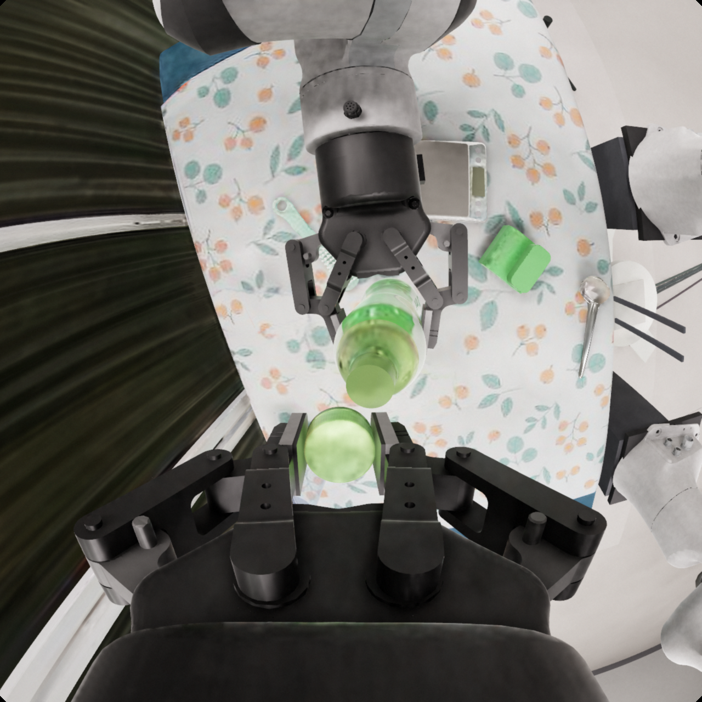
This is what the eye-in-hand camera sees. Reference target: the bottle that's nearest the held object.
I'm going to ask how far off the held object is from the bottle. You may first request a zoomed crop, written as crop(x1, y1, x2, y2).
crop(280, 300, 460, 480)
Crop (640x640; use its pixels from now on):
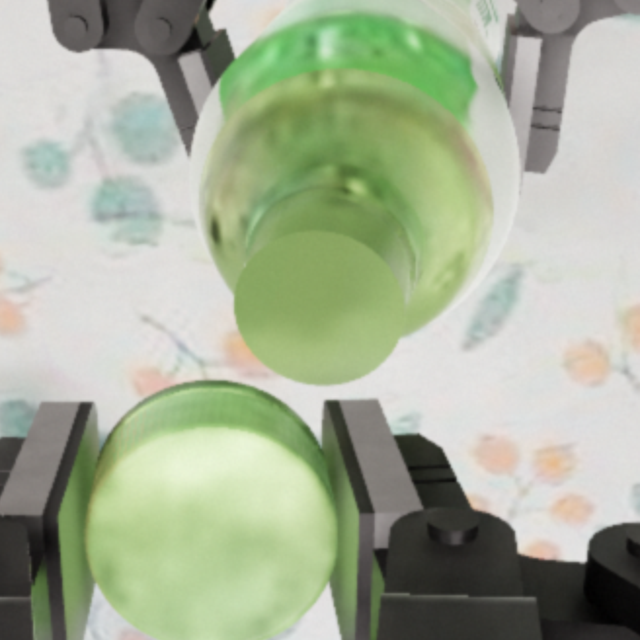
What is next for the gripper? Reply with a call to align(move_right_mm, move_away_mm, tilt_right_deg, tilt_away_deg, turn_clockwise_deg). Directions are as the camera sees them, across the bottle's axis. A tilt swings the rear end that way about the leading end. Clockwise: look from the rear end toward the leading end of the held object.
align(6.3, -13.6, -8, 15, 0)
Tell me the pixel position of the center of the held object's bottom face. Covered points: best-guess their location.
[211, 491]
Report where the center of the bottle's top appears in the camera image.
[318, 310]
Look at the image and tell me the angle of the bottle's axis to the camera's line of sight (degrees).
27
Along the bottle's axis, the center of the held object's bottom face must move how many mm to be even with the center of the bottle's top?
31.6 mm
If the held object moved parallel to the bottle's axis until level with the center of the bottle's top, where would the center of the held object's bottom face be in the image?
[253, 374]
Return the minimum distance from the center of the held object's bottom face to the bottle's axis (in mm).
14.9
